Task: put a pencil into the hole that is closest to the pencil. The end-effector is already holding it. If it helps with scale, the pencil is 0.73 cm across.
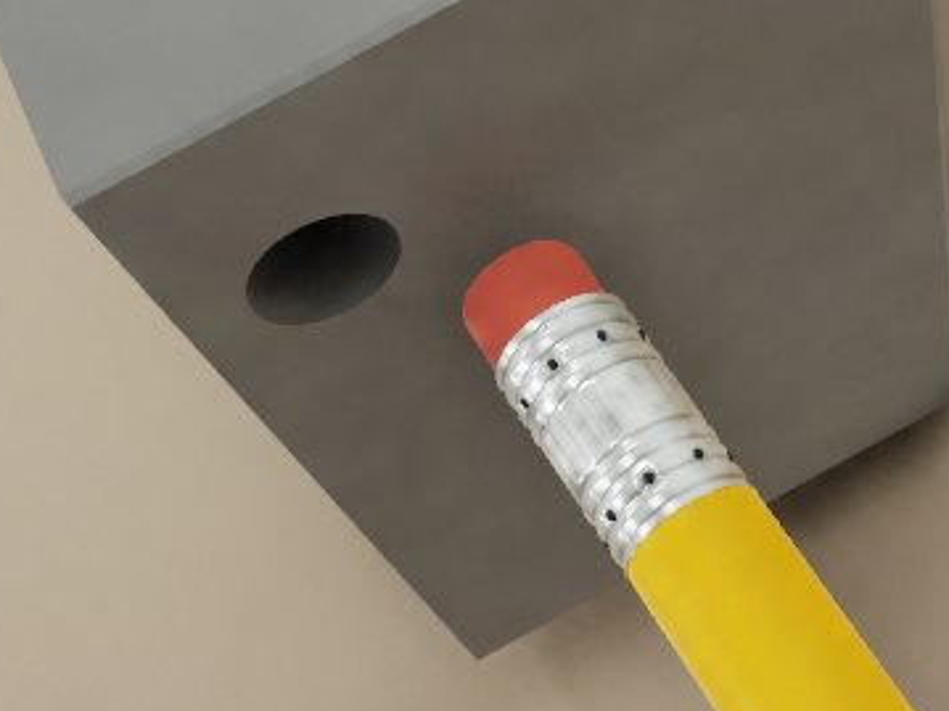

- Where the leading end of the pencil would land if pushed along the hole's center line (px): (465, 190)
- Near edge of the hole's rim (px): (298, 228)
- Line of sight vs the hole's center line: 55 degrees
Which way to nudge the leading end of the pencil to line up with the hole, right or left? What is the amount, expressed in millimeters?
8 mm left
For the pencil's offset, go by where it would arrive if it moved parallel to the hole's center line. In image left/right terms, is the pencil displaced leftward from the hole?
No
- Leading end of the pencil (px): (515, 281)
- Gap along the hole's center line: 6 mm
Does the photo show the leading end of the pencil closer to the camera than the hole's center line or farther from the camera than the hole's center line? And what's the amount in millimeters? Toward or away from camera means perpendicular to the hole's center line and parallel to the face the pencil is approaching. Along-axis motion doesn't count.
1 mm closer
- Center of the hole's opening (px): (324, 270)
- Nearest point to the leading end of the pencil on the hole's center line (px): (370, 364)
